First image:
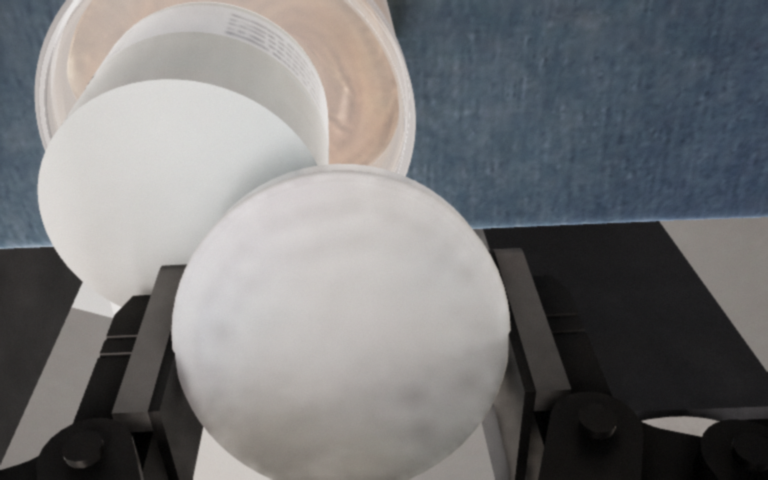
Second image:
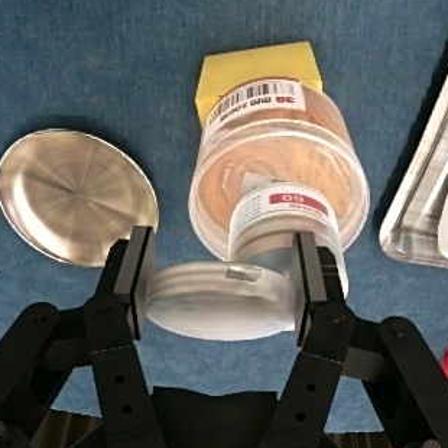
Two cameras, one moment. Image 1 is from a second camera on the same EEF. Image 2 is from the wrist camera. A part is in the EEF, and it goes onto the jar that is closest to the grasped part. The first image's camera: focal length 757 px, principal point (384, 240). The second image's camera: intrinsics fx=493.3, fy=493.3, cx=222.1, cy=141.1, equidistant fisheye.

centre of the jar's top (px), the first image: (186, 214)
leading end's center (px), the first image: (343, 320)
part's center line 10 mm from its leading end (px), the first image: (342, 340)
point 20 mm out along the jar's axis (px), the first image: (166, 284)
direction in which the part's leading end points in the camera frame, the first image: [-0.04, -0.21, 0.98]
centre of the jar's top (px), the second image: (287, 292)
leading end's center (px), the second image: (221, 292)
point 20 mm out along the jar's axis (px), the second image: (289, 332)
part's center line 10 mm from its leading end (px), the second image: (219, 318)
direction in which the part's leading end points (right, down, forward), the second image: [0.05, -0.77, 0.64]
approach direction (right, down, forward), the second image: [0.06, -0.49, 0.87]
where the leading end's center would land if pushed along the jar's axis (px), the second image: (223, 264)
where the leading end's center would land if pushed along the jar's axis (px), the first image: (341, 271)
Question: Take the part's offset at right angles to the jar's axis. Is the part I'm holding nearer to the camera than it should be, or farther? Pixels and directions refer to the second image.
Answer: It's nearer than it should be.
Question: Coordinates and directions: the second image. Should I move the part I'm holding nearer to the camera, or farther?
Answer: I should move it farther.
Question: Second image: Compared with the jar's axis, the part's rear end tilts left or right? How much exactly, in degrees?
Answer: 0°
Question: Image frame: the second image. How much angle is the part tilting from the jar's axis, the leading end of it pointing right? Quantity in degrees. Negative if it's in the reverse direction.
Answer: 0
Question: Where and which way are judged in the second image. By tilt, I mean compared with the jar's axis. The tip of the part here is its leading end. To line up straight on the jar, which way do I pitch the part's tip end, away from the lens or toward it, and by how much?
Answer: Away from the lens, 21°
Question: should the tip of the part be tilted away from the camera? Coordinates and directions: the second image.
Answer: yes
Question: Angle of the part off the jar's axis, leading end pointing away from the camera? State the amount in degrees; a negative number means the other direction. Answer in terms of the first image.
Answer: +20
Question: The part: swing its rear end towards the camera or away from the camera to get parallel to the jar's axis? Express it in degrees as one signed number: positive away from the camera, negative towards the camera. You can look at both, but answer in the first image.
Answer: +20
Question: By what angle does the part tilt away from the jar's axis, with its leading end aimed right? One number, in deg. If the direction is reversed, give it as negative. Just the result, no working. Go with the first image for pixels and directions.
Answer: +5
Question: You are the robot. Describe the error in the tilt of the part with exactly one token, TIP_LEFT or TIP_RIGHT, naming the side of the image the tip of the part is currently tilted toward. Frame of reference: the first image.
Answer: TIP_RIGHT
